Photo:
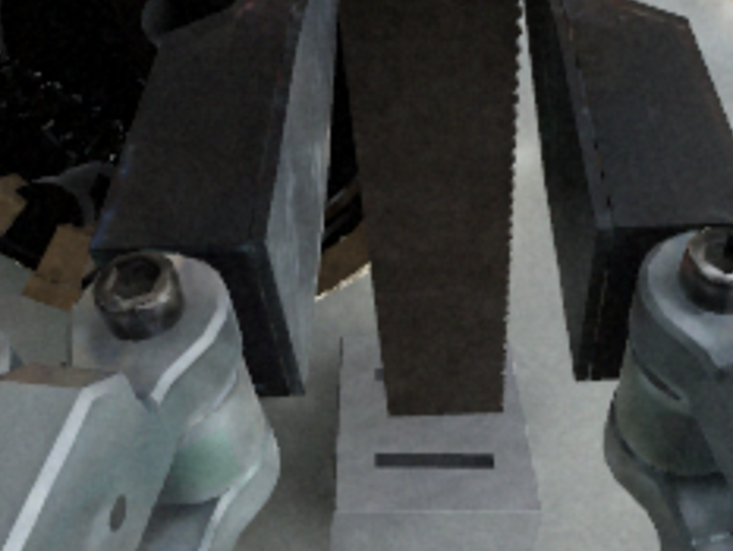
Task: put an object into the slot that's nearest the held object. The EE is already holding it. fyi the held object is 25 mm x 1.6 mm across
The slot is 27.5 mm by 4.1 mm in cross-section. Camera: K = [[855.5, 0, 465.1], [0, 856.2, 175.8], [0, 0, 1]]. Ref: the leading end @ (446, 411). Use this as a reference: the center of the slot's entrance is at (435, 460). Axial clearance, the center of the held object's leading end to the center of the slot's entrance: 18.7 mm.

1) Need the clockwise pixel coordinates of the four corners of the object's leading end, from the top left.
(388, 410), (503, 406), (503, 413), (388, 417)
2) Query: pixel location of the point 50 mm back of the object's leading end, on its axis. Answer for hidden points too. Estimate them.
(440, 260)
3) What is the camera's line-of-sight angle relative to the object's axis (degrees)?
31°
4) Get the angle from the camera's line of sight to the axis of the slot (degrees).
41°
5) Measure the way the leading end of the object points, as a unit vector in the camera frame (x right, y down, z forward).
[0.00, 0.73, 0.69]
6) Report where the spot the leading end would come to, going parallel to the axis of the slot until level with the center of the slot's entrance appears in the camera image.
(437, 470)
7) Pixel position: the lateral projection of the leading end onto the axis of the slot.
(443, 402)
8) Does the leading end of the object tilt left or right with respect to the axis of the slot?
right
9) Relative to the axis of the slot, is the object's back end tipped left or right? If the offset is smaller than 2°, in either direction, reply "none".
left
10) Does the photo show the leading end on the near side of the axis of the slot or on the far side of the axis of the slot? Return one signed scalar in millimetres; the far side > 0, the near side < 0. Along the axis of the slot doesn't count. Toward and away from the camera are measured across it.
-2.6
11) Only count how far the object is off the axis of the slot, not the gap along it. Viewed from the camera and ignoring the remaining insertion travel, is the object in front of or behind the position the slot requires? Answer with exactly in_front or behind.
in_front
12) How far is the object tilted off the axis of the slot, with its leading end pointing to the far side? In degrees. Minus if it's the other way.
+13
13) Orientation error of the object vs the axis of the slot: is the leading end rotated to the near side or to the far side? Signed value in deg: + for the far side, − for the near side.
+13
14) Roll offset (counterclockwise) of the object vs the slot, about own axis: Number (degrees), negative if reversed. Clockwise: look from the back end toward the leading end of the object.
-2
